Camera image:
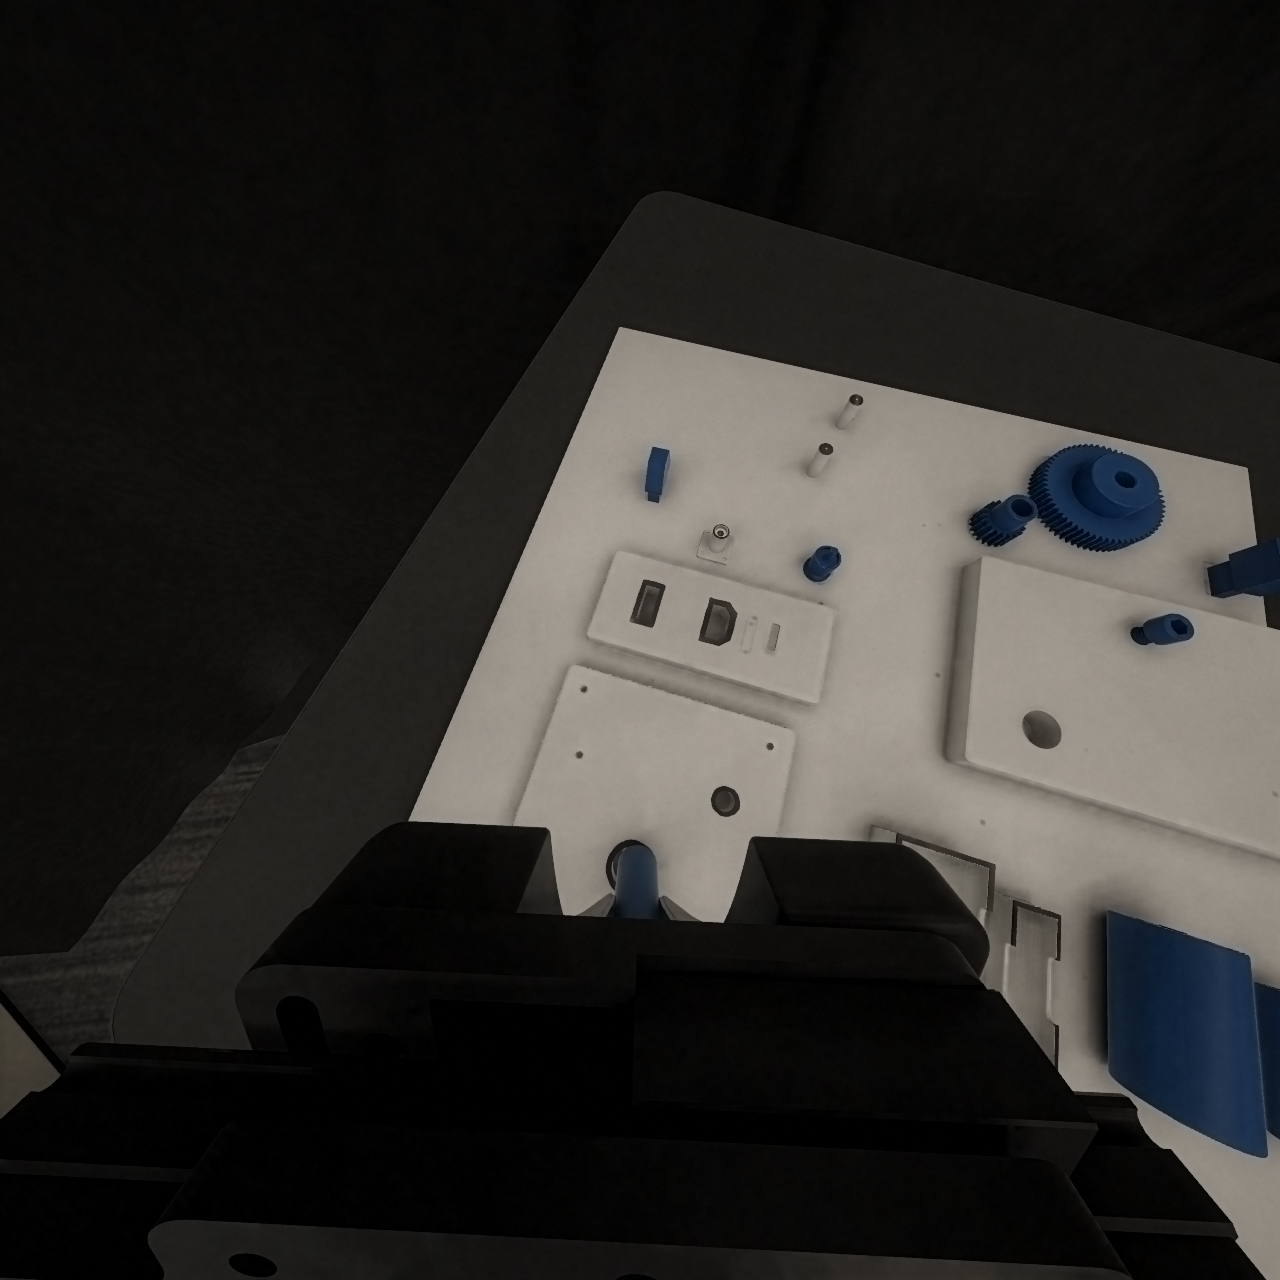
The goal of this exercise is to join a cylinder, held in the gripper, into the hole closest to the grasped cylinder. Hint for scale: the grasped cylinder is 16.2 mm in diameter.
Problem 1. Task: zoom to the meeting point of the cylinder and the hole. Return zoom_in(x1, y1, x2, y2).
zoom_in(530, 790, 680, 940)
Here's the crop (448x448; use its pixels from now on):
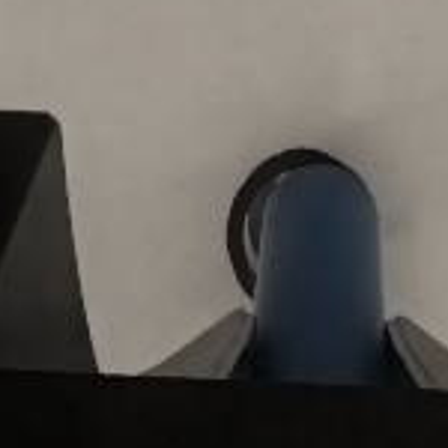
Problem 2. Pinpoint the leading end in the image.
(321, 221)
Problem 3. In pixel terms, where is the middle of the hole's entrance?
(303, 235)
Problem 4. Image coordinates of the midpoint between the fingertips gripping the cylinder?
(312, 347)
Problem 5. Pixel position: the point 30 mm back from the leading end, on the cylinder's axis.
(318, 360)
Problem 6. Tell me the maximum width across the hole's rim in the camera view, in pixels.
134 px
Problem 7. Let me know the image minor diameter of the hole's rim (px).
119 px
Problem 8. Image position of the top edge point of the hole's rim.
(303, 168)
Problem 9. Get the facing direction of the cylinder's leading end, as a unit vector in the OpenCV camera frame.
[0.01, 0.02, 1.00]
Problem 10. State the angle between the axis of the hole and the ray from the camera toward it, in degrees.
13 deg
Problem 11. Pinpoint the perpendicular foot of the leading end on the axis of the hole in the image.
(302, 244)
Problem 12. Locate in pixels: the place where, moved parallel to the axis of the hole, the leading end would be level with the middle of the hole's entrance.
(321, 212)
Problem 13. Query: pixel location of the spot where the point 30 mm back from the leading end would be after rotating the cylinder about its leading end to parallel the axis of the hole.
(318, 286)
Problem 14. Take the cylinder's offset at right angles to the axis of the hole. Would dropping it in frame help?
Yes
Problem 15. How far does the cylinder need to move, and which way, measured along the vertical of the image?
3 mm toward the bottom
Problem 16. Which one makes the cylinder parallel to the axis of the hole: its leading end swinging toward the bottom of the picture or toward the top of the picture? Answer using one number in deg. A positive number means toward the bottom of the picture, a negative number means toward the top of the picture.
15
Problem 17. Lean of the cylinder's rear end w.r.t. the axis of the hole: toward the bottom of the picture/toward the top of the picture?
down
